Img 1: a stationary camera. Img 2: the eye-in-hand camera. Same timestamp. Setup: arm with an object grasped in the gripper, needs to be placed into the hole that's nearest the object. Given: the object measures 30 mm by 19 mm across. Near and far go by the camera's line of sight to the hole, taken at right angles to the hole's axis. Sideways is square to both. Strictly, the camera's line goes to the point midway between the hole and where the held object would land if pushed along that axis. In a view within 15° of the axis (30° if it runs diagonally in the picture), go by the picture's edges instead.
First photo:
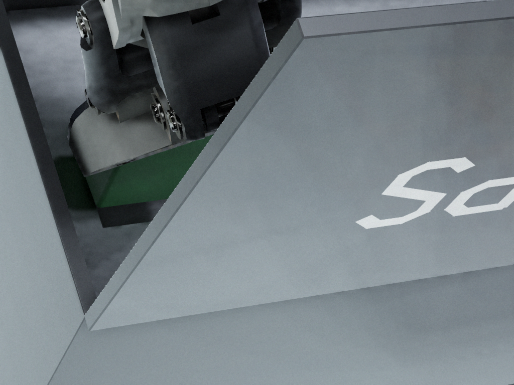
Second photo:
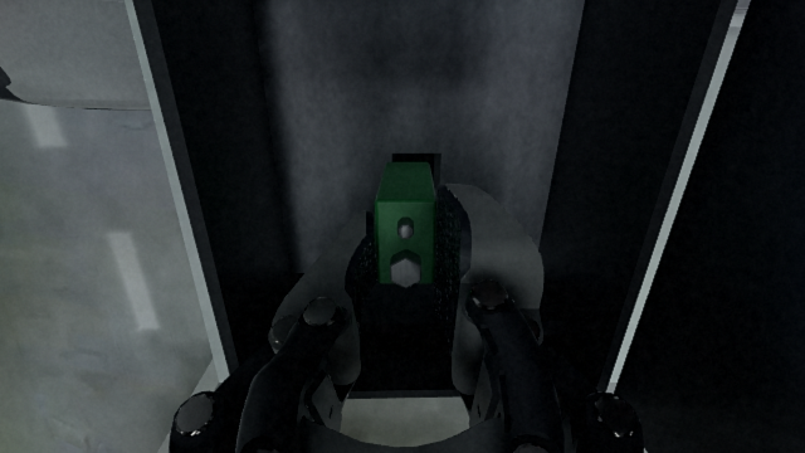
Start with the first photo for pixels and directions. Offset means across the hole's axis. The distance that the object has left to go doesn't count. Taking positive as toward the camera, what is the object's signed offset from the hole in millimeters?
-1.1 mm
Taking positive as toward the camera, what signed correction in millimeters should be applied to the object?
+1.1 mm
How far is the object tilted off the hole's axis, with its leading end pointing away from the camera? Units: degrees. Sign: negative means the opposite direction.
-3.3
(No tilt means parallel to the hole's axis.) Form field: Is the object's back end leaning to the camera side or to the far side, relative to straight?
The back end leans 3.3° to the far side.
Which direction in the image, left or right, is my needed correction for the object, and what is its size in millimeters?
Right, 4.1 mm
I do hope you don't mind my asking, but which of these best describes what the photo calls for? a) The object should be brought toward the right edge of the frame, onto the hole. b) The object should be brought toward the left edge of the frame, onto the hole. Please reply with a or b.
a
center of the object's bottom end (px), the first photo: (136, 174)
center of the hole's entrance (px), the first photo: (147, 186)
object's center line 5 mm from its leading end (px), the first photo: (141, 164)
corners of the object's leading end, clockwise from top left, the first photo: (73, 151), (175, 139), (198, 197), (95, 210)
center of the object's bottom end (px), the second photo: (407, 194)
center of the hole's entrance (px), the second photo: (415, 189)
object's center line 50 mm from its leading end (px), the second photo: (405, 244)
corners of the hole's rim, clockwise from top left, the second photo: (391, 152), (441, 152), (437, 222), (391, 222)
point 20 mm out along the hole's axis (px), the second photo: (418, 205)
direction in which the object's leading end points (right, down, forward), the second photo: [0.02, -0.40, 0.92]
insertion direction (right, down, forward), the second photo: [-0.03, -0.42, 0.91]
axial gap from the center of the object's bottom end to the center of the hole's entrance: 1.0 mm
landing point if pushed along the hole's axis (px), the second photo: (407, 194)
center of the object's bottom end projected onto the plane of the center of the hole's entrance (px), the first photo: (135, 176)
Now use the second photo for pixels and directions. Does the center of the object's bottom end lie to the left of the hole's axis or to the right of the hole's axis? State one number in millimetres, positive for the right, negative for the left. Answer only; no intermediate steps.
-3.9
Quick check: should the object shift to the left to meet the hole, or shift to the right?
It should shift to the right.
